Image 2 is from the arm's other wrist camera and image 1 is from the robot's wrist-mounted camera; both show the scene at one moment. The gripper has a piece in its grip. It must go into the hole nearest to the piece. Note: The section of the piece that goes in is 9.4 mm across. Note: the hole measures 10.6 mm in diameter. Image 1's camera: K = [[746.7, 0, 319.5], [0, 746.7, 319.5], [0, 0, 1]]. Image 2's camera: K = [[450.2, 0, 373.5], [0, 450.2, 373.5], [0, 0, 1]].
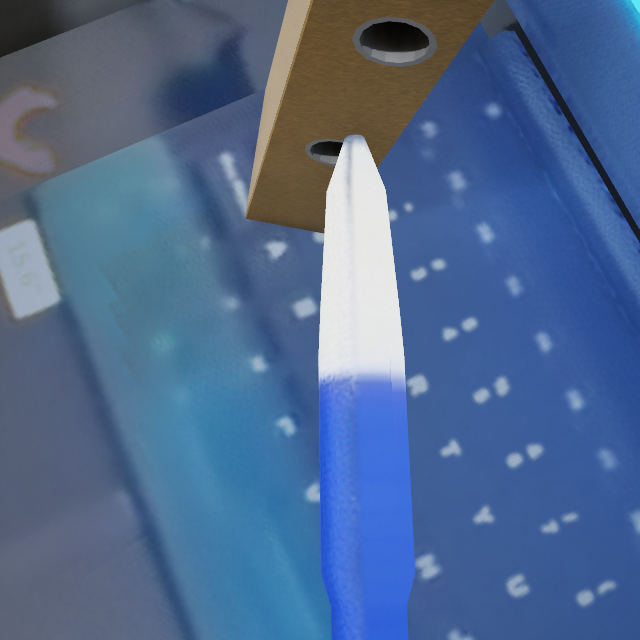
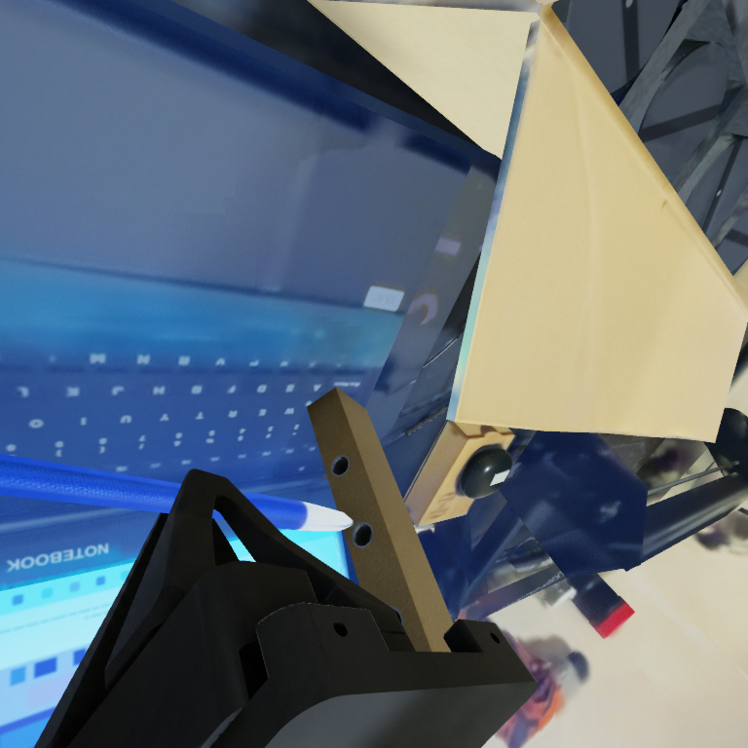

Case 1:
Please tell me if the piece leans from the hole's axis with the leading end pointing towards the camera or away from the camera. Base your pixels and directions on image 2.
Towards
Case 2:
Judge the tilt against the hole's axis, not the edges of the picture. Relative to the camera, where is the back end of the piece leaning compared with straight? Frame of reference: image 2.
Away from the camera
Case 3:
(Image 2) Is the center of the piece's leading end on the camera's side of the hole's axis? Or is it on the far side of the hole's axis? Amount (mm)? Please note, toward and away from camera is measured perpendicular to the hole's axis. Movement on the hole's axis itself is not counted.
Camera's side, 2 mm
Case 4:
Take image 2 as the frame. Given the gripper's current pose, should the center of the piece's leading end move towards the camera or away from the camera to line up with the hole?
Away
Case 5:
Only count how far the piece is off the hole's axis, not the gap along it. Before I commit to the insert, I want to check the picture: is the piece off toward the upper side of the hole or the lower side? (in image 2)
It's off toward the upper side in the picture.
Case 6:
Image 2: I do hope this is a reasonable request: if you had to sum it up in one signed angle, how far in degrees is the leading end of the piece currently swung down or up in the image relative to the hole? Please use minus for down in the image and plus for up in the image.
+7°
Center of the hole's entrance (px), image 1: [394, 43]
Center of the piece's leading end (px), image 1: [354, 139]
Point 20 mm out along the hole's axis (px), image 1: [379, 166]
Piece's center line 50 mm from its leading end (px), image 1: [365, 492]
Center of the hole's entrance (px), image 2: [362, 534]
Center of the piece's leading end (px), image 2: [350, 522]
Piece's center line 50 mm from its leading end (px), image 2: [270, 511]
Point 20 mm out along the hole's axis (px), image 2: [340, 527]
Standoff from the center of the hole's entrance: 16 mm
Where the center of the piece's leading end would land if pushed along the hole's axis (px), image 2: [368, 528]
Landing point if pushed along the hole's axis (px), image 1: [367, 41]
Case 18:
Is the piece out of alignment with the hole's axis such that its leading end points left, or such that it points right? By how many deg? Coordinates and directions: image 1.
Left, 8°
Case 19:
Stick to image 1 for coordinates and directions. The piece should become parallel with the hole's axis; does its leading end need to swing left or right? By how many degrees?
Right, 8°
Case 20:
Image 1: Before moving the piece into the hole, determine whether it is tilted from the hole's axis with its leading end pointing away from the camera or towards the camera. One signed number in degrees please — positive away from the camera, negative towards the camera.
1
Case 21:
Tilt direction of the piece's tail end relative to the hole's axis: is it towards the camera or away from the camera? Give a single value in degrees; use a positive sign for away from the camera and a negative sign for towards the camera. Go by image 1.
-1
